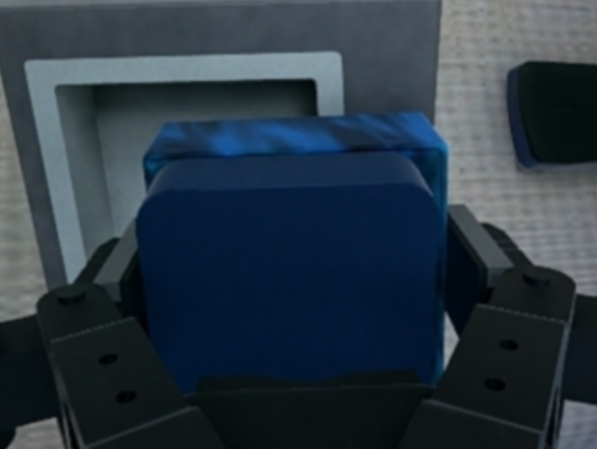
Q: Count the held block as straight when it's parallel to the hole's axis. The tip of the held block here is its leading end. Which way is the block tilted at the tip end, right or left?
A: Left
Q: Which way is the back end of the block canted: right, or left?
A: It's canted right.
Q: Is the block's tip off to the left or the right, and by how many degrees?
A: The left, 3°
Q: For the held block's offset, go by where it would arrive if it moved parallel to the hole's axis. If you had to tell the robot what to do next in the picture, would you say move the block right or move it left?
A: I'd say move it left.
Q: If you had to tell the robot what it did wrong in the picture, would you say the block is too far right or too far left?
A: I'd say it's too far right.
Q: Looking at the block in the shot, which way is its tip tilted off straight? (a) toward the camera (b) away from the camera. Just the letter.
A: b
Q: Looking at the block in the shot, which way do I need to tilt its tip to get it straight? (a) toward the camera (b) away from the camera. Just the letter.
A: a
